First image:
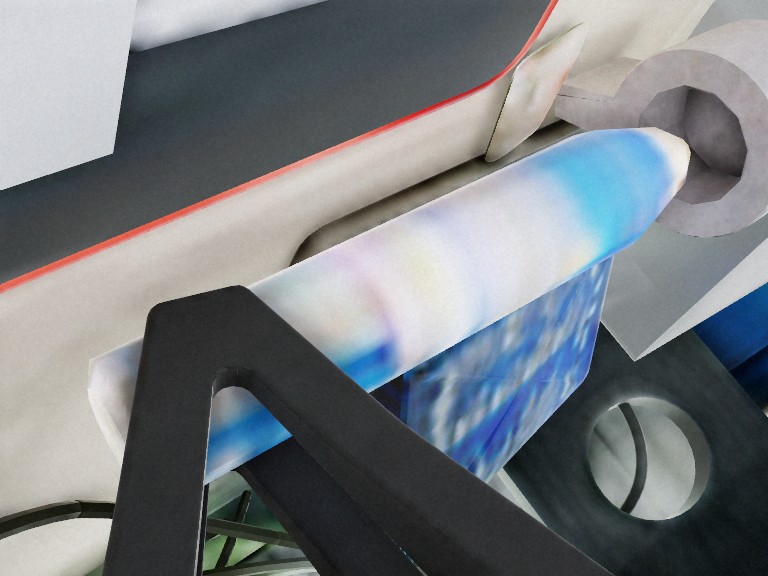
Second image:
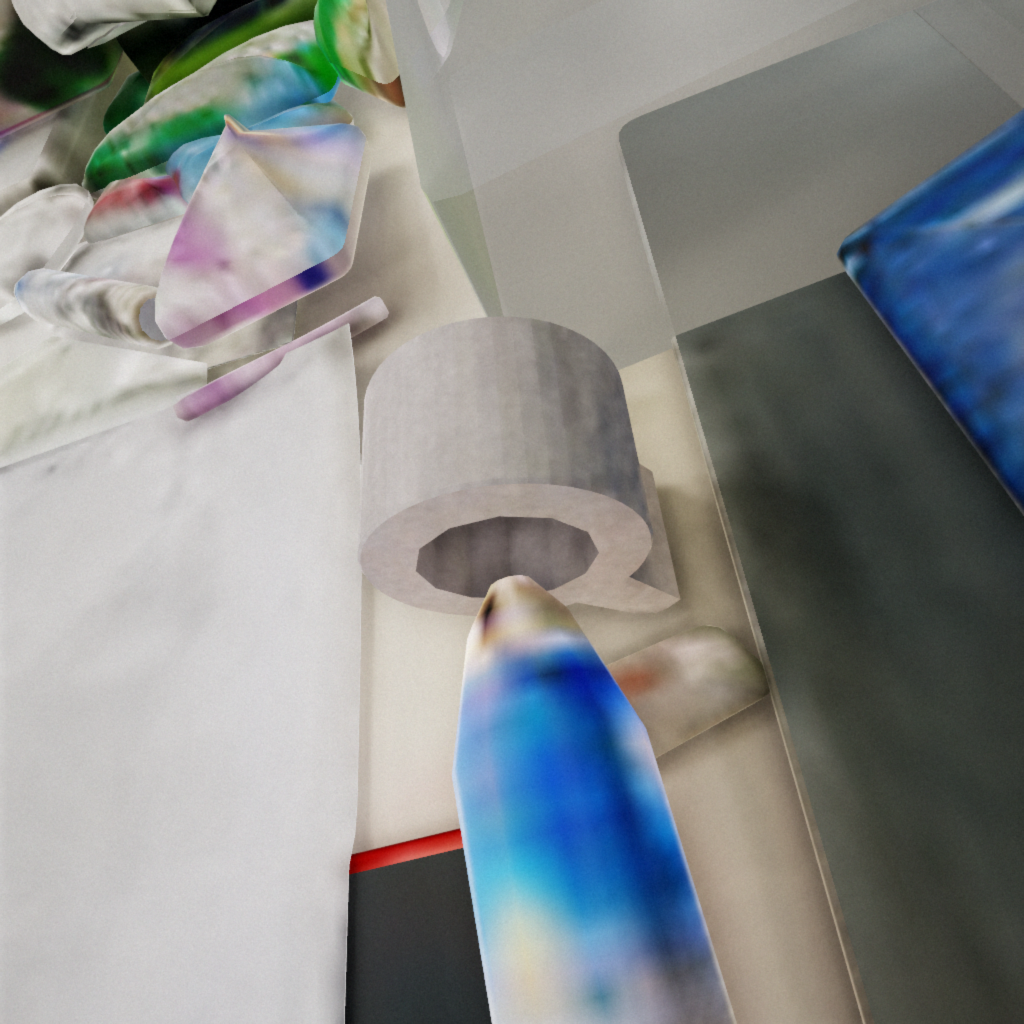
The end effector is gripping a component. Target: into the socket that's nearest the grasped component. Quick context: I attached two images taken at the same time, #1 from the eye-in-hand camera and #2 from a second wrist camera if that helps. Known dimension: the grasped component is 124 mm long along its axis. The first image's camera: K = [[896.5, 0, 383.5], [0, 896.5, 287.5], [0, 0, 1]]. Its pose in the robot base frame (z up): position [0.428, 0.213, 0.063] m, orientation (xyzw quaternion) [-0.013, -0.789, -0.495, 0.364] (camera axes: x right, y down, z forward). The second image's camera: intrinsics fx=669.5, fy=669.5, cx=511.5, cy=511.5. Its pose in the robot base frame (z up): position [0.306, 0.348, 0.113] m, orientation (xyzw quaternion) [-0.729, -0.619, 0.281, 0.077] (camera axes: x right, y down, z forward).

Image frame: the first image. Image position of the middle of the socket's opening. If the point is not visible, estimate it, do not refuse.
(688, 146)
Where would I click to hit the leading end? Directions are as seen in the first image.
(678, 151)
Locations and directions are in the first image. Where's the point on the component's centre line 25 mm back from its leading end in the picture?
(593, 194)
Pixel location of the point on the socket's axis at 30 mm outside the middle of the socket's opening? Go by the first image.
(602, 192)
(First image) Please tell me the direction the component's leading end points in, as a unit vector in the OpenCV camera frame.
[0.80, -0.40, 0.44]
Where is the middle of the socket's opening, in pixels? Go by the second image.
(507, 561)
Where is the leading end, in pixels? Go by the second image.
(510, 585)
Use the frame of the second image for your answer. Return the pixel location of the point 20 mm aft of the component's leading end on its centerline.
(544, 731)
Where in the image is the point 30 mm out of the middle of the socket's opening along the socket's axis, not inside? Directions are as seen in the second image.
(525, 792)
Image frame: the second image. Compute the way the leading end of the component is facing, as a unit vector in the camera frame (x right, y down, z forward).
[-0.21, -0.85, 0.49]
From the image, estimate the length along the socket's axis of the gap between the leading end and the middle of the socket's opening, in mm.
3
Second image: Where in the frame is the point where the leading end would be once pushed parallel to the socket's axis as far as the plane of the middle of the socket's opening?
(508, 562)
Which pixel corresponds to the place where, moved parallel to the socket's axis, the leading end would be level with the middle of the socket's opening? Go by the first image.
(687, 146)
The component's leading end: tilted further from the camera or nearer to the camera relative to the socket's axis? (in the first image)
Nearer
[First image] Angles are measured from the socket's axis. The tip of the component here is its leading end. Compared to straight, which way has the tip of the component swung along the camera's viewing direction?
Toward the camera
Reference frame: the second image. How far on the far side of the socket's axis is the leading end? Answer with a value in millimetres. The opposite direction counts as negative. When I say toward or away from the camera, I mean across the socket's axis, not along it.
0
